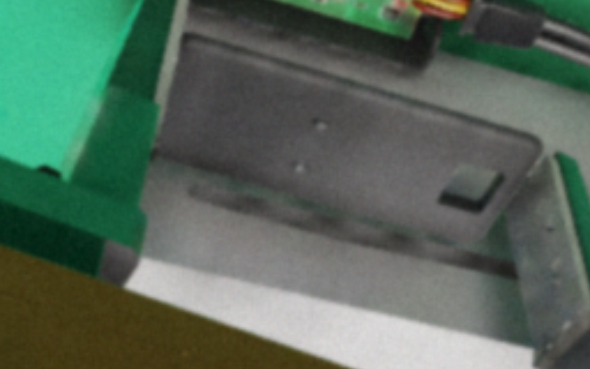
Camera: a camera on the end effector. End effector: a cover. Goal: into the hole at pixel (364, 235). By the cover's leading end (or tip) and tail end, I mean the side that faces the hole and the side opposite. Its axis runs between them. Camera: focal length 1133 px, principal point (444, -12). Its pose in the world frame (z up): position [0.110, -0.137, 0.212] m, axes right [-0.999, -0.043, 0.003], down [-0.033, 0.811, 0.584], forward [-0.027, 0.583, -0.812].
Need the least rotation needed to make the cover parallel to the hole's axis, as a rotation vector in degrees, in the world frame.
[9, -3, 0]
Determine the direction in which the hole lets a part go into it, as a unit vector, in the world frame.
[0.31, 0.95, 0.00]
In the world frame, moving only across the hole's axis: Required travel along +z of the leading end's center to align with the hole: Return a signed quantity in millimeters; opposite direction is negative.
3
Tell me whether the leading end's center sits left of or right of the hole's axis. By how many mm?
left, 12 mm
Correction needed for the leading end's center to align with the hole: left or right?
right
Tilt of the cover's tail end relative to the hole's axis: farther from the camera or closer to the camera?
closer
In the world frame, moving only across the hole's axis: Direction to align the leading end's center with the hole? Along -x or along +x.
-x
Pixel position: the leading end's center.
(311, 199)
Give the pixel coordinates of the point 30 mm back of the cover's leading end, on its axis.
(358, 106)
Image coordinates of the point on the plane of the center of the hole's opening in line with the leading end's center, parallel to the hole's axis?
(307, 208)
